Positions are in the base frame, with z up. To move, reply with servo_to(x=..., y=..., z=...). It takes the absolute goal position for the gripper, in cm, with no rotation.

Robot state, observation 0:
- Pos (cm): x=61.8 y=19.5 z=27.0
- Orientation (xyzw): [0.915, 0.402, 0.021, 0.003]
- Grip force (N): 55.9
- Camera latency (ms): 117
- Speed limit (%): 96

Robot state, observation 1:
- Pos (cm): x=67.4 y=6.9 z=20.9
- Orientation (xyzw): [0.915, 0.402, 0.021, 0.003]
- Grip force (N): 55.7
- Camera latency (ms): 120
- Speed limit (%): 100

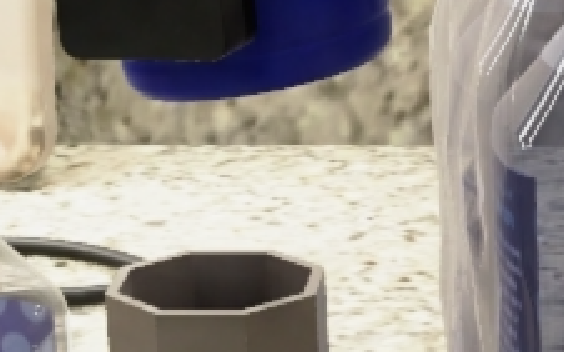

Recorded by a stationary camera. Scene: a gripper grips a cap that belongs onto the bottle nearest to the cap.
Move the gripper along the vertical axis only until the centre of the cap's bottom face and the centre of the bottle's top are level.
servo_to(x=67.4, y=6.9, z=18.4)
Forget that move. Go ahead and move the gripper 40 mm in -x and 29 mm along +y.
servo_to(x=63.4, y=9.8, z=20.9)
